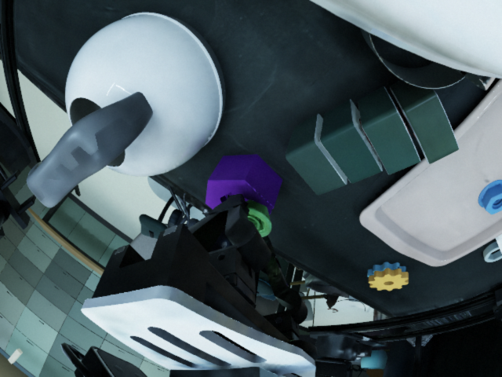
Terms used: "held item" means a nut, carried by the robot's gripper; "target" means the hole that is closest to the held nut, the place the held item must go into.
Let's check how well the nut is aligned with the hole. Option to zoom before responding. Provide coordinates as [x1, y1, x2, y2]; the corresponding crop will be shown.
[190, 140, 310, 260]
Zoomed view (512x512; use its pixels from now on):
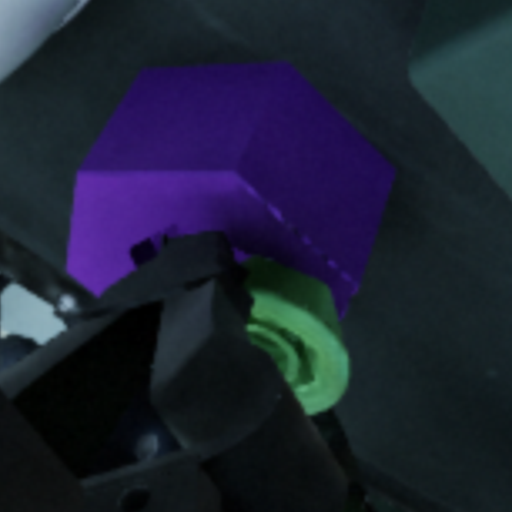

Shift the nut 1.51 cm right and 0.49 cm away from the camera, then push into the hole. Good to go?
Not yet. That move goes the wrong way. Swing the nut's tail end 5 degrees away from the camera, pivoting on its leading end. Move the nut 1.51 cm left and 0.49 cm away from the camera. Then push it straight in.
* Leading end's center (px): (275, 307)
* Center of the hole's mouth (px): (200, 280)
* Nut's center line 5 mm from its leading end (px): (267, 326)
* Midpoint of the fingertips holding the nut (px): (241, 324)
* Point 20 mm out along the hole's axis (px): (162, 362)
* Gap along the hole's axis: 0.25 cm
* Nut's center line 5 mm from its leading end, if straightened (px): (267, 328)
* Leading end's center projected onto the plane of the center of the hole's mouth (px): (279, 297)
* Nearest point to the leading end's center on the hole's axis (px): (195, 289)
